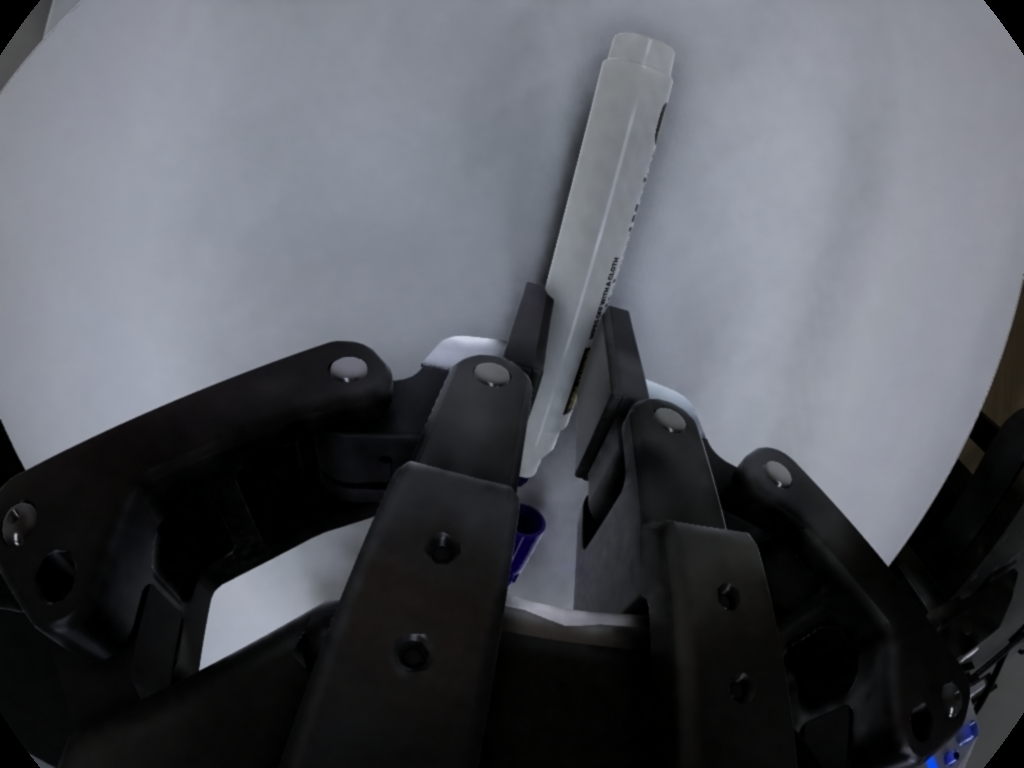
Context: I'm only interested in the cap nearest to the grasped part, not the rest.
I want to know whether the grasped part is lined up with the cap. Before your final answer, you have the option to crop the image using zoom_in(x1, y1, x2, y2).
zoom_in(390, 390, 570, 570)
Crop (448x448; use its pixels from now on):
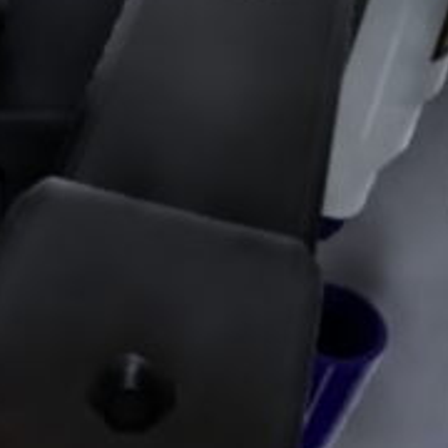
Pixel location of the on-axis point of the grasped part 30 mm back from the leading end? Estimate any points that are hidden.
(379, 50)
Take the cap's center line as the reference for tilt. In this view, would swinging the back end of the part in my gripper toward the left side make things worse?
Yes
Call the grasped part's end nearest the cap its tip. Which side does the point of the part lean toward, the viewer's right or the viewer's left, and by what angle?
The viewer's right, 2.7°
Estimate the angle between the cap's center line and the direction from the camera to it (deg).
45.4°
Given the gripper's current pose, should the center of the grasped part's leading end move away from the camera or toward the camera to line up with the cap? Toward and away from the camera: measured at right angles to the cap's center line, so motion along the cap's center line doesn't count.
away
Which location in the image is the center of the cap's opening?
(333, 322)
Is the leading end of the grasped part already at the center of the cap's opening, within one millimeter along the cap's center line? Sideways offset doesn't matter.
no
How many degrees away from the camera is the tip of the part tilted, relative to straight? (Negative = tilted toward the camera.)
5.5°
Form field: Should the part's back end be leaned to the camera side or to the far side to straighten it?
The back end should be leaned 5.5° to the far side.
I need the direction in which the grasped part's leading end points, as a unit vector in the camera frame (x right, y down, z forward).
[-0.20, 0.82, 0.54]
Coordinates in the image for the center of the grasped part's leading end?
(320, 237)
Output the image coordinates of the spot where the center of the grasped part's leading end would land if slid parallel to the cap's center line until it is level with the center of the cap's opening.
(285, 323)
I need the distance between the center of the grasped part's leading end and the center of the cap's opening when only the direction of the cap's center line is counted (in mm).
16.7 mm
